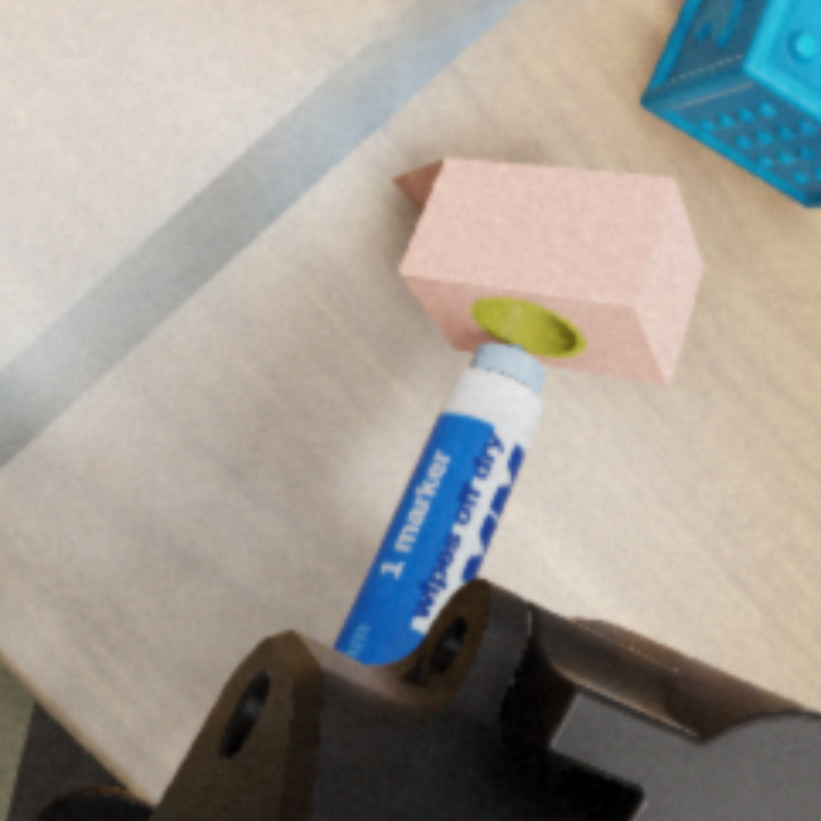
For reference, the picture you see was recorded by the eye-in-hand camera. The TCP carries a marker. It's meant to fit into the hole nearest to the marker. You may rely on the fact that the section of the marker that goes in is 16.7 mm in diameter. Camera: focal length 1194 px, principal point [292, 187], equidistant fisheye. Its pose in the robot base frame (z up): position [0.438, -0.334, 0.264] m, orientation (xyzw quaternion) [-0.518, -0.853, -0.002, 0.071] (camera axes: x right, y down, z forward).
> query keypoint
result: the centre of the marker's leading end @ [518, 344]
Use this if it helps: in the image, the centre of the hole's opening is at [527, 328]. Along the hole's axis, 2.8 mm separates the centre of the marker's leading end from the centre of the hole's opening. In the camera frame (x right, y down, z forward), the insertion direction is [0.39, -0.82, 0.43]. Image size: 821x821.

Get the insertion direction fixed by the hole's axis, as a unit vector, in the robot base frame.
[-0.95, 0.00, -0.32]
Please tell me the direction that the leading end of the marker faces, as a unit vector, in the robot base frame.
[-0.95, 0.03, -0.32]
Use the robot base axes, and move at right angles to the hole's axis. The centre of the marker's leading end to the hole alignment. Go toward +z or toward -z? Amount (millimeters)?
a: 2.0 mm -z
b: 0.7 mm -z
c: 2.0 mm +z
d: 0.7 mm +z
c
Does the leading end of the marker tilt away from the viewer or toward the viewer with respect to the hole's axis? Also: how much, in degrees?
0.9 degrees away
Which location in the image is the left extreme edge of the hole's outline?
[479, 310]
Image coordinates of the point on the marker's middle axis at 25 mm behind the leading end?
[466, 470]
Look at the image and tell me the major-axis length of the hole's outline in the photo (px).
103
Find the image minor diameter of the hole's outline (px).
41
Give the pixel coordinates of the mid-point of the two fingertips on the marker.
[306, 762]
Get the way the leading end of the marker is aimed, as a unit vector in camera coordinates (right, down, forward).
[0.42, -0.80, 0.43]
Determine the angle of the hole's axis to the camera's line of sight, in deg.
66.6
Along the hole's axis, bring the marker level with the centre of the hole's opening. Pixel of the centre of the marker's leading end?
[523, 331]
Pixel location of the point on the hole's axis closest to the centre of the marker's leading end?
[523, 341]
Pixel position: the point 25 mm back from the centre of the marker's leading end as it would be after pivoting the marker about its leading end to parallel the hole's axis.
[470, 472]
